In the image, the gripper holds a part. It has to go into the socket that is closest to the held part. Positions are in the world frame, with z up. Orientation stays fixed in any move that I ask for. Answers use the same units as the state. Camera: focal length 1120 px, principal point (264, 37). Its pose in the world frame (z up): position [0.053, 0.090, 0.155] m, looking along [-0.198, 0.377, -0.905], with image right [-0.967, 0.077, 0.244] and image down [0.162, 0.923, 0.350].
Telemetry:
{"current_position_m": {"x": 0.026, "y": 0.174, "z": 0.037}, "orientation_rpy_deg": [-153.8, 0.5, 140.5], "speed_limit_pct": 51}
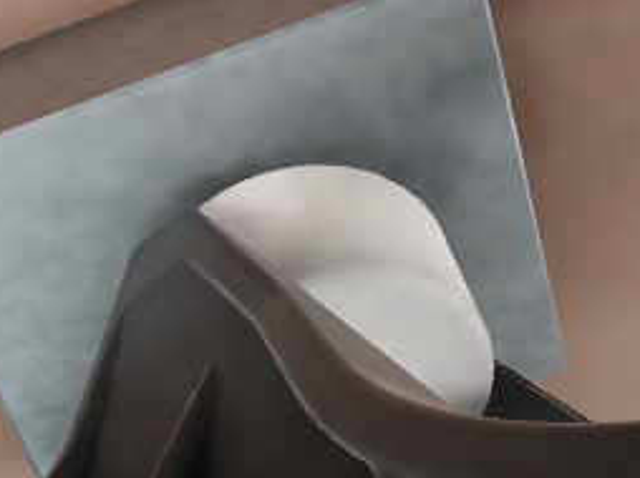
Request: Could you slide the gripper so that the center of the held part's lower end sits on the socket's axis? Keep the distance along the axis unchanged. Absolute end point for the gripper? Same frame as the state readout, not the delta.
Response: {"x": 0.022, "y": 0.183, "z": 0.037}
